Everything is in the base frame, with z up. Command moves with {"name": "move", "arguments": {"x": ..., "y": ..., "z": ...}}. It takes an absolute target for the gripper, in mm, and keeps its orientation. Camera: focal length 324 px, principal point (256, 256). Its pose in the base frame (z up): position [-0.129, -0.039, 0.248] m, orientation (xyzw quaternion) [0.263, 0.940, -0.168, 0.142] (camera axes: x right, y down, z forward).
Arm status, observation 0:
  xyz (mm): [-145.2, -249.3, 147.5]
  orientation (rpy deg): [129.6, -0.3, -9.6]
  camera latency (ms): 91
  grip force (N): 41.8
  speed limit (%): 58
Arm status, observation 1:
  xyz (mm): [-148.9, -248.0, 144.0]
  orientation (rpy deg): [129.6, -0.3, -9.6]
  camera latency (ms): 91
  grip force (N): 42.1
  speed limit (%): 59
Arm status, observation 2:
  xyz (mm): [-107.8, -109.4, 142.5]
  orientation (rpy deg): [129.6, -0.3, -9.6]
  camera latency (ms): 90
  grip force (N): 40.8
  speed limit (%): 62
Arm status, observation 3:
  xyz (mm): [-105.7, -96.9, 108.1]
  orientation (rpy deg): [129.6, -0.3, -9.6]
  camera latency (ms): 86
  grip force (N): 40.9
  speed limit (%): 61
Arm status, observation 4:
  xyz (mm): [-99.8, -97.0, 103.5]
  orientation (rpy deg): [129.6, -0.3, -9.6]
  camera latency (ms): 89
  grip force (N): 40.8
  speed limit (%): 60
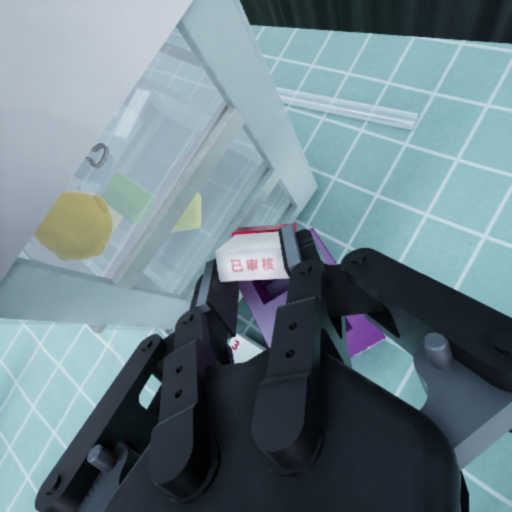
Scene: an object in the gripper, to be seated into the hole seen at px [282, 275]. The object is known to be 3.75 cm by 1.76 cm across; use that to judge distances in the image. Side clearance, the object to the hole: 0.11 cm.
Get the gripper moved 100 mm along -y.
{"name": "move", "arguments": {"x": -99.8, "y": -197.0, "z": 103.5}}
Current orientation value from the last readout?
[129.6, -0.3, -9.6]
